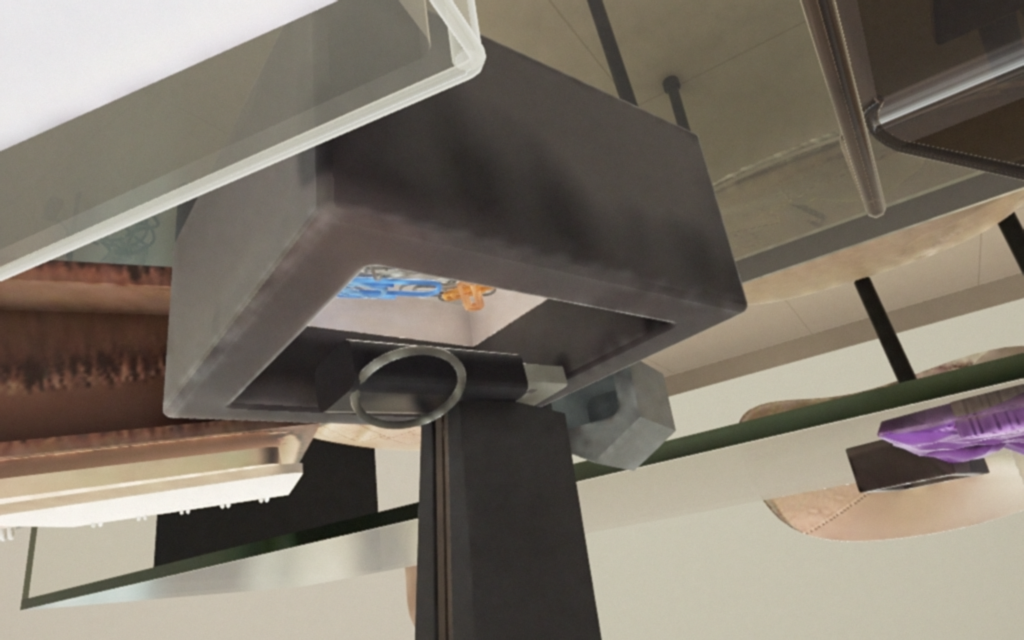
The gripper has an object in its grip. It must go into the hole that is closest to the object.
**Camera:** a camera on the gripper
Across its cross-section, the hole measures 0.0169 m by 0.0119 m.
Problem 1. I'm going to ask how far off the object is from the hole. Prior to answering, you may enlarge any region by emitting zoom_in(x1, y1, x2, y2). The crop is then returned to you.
zoom_in(200, 120, 670, 590)
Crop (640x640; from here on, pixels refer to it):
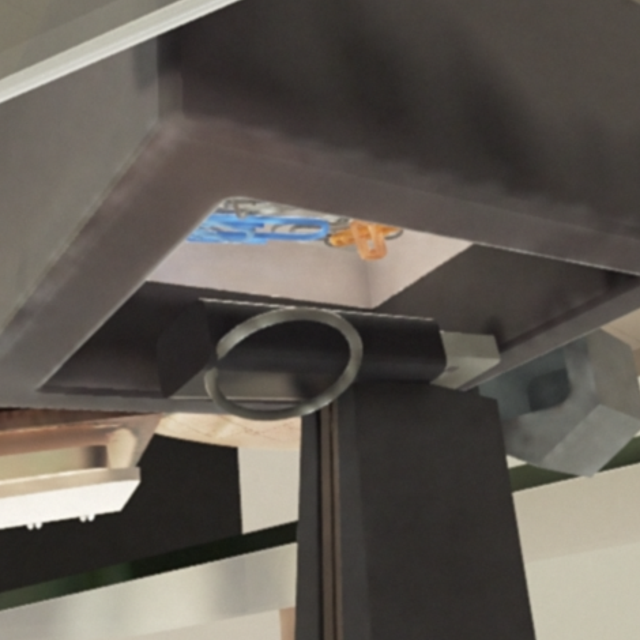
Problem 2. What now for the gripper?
Tilt the object's back end 12.8 degrees toward the top of the picture and 14.8 degrees to the near side, pivoting on its leading end. Turn it 5.8 degrees clockwise, as seen from its back end. Shift the object 2.7 mm to the far side. Then guide it straight in.
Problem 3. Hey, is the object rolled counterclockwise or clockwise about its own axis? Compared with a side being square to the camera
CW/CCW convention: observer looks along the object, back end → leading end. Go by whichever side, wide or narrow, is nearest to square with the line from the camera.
Counterclockwise
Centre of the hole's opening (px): [521, 380]
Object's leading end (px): [471, 363]
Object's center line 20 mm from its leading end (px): [365, 358]
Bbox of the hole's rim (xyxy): [474, 334, 573, 424]
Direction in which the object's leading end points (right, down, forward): [0.76, 0.10, 0.64]
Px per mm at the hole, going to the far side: 5.2
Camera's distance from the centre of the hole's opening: 16.0 cm
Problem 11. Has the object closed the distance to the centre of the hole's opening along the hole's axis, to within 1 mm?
No
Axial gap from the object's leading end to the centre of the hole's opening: 22.4 mm
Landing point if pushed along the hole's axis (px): [534, 386]
